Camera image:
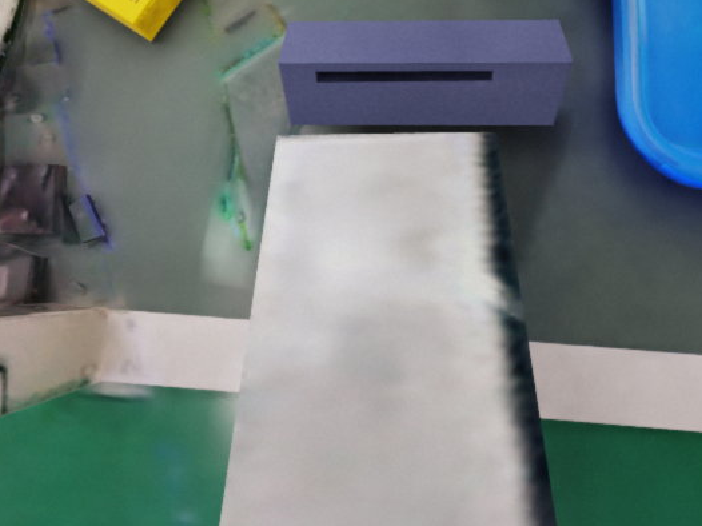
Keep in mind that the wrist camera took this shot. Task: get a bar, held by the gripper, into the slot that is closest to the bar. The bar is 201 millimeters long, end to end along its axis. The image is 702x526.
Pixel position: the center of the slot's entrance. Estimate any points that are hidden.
[403, 76]
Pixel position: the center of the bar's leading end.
[385, 138]
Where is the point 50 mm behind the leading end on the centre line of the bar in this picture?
[386, 260]
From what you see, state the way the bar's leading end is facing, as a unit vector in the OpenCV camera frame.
[0.01, -0.84, 0.54]
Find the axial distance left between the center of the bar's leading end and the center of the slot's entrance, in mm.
54.5 mm
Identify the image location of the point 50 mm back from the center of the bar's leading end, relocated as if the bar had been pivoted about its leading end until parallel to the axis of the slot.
[382, 250]
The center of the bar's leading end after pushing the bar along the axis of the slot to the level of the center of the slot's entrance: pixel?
[388, 52]
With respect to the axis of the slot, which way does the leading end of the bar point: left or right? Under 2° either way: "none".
none
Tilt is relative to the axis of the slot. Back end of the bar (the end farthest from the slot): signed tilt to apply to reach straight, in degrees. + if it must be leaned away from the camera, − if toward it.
-6.7°
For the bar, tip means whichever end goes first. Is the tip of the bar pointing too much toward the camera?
Yes
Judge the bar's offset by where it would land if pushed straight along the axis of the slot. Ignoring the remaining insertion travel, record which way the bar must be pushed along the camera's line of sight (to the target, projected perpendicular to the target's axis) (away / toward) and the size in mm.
Away, 12.4 mm
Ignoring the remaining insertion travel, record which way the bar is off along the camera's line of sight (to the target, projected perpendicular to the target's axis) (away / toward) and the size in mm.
Toward, 12.4 mm
